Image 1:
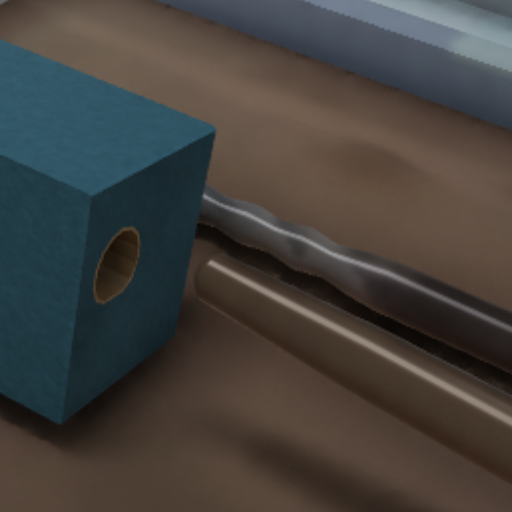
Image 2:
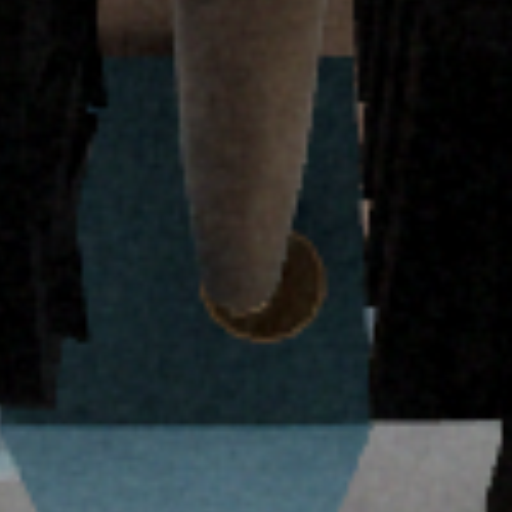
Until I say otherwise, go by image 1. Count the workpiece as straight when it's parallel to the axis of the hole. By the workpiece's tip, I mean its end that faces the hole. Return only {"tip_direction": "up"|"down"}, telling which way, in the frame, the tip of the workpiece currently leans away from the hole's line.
{"tip_direction": "up"}

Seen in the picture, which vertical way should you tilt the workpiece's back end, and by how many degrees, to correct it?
Up, 4°

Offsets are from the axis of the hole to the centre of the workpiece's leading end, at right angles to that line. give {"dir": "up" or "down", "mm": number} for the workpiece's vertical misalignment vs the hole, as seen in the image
{"dir": "up", "mm": 3.4}

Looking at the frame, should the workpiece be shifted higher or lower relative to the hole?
Lower

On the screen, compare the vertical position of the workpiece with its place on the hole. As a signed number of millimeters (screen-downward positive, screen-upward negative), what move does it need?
+3.4 mm

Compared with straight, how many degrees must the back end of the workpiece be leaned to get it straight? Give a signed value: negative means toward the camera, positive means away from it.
-3°

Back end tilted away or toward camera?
away
